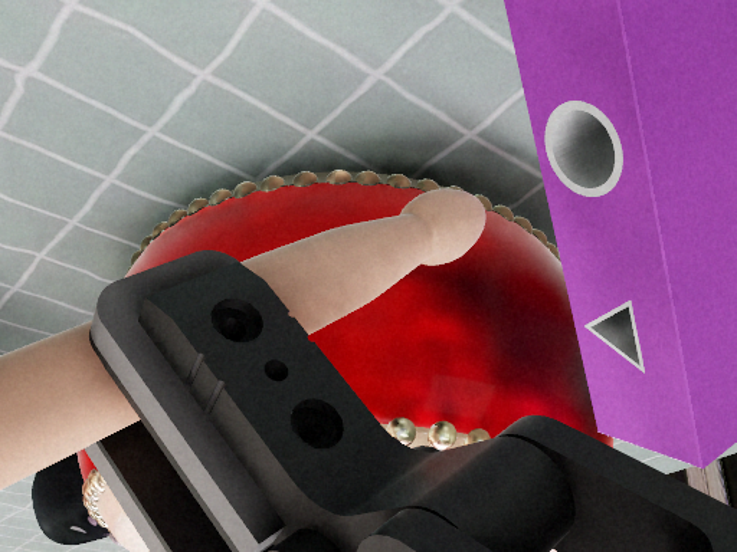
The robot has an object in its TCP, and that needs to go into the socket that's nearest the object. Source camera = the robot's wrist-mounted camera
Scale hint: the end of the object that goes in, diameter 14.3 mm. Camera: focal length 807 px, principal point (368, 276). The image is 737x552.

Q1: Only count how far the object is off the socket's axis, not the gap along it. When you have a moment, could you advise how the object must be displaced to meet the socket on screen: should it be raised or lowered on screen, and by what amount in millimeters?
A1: Raised, 2 mm

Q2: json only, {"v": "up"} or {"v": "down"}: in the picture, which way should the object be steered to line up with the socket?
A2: {"v": "up"}

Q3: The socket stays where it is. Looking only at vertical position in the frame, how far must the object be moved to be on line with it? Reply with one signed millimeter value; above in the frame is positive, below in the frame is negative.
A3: +2 mm

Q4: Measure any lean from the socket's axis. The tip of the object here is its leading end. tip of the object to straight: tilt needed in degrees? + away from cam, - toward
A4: -14°
